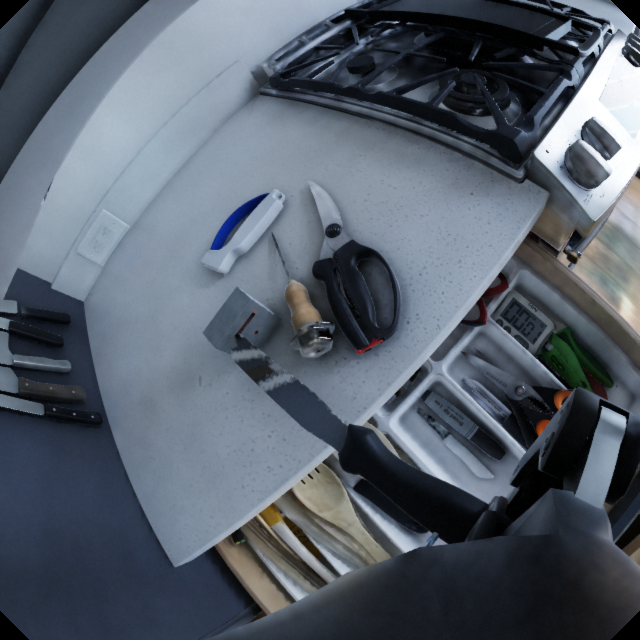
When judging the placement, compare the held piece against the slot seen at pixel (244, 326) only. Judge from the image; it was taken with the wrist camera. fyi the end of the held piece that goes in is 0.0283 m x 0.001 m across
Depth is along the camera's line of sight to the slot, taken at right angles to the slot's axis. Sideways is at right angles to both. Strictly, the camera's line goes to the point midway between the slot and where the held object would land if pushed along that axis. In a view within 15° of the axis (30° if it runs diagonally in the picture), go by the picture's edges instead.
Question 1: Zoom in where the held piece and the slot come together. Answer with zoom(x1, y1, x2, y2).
zoom(140, 270, 300, 430)
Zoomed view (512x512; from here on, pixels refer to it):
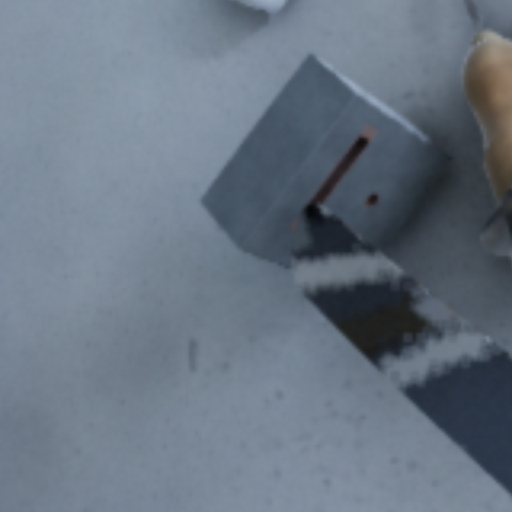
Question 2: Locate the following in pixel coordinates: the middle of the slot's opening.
[333, 179]
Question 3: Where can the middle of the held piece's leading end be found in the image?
[294, 234]
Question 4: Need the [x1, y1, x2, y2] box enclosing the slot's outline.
[297, 134, 370, 223]
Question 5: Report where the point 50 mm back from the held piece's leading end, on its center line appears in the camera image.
[383, 315]
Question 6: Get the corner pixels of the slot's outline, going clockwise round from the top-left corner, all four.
[361, 134], [370, 140], [307, 223], [297, 218]
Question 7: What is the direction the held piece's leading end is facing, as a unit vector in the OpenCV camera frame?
[-0.67, -0.36, 0.65]
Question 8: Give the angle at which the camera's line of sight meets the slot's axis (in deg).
50.8°
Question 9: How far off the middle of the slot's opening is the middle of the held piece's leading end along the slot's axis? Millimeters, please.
7.6 mm
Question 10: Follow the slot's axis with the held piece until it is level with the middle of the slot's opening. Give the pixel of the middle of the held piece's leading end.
[281, 219]
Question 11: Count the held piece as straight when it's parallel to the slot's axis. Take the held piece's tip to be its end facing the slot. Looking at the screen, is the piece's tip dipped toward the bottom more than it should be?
Yes
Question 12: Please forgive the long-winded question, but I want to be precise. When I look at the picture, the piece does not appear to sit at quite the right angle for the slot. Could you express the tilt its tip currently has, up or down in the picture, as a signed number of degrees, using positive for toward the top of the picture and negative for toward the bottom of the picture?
-3.4°
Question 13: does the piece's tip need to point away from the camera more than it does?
no
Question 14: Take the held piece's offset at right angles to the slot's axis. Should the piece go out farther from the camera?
Yes
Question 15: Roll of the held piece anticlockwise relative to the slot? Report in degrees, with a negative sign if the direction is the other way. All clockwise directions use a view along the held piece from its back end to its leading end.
25.5
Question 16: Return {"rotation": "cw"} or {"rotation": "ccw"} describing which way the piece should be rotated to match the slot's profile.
{"rotation": "cw"}
